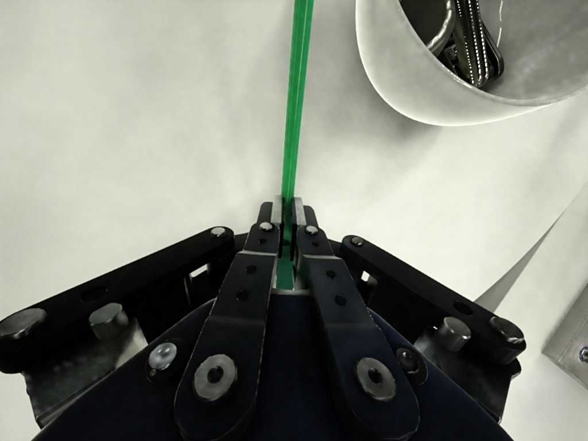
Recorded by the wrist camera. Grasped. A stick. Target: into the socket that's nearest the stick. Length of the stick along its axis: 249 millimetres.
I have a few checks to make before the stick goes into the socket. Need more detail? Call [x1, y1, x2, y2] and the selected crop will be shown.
[230, 170, 330, 270]
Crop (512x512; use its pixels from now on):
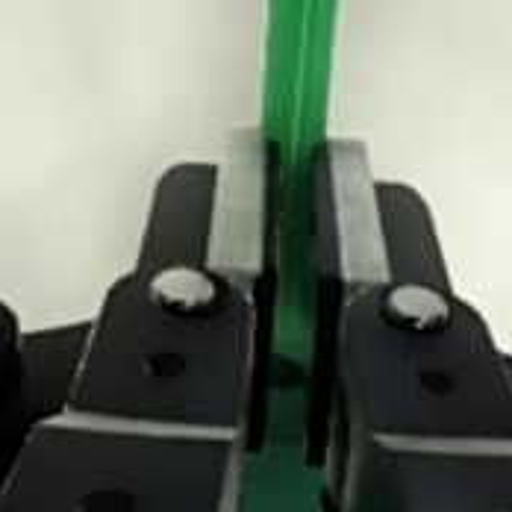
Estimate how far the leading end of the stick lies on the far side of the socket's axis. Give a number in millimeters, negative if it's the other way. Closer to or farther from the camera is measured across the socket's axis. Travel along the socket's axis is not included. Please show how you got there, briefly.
Leading end at (277, 324), socket at (268, 369)
Gap along the axis ≈ 6.5 mm
Pushed straight in, it lands at (267, 367)
Its miss has a component of 1.9 px further from the camera
Scale that way ≈ 3.72 px/mm
Offset = 1.9 / 3.72 = 0.5 mm
So: +0.5
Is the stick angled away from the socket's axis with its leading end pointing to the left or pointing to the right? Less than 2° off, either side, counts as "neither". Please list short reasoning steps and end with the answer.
Leading end at (277, 324)
30 mm back along its center line: (298, 104)
If it were straight, that would be at (330, 104)
The difference has a component of 31.0 px to the left
At about 8.49 px/mm, that's 31.0 / 8.49 = 3.7 mm
Its rear end leans asin(3.7 / 30) = 7° that way, so its leading end points to the right
So: Right
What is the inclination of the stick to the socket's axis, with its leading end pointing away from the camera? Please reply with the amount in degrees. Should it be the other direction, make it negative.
+4
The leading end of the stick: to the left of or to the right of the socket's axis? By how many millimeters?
0.2 mm left
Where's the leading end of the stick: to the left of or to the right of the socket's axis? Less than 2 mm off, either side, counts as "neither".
neither
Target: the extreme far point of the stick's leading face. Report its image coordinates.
(281, 309)
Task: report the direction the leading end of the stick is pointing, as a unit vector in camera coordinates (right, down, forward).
[-0.10, 0.89, 0.45]
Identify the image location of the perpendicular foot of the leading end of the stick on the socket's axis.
(278, 326)
